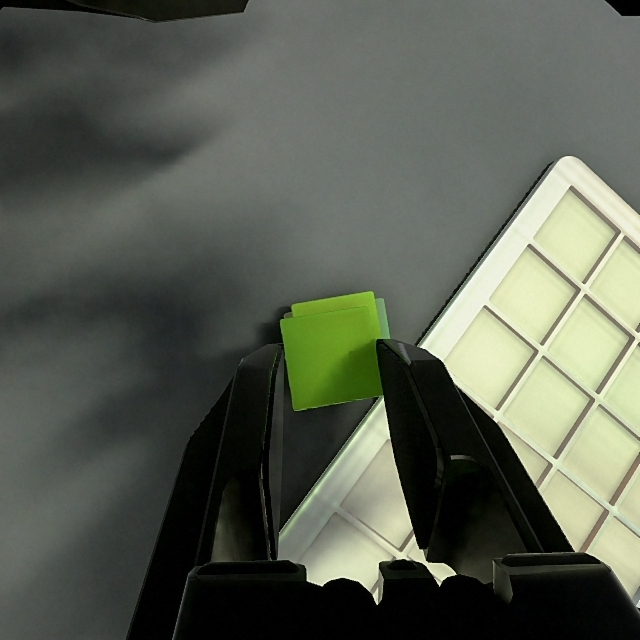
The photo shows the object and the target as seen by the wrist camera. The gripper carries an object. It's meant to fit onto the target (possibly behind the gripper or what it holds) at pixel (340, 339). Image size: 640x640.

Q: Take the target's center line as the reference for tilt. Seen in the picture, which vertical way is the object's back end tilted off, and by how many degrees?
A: Up, 16°
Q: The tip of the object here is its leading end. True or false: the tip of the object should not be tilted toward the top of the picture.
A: False
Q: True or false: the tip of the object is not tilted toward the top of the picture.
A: True
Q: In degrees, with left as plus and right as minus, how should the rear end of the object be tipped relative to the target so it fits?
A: -6°
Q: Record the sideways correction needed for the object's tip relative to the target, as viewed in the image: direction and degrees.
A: Left, 6°
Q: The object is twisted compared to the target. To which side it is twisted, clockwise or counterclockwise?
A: Clockwise
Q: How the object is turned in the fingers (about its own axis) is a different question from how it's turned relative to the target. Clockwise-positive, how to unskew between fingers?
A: +9°
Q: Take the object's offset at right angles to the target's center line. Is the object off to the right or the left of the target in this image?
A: The left
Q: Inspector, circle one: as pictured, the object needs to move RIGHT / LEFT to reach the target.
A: Right
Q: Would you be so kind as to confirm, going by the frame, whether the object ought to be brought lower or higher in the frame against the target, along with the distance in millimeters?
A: Higher, 5.5 mm
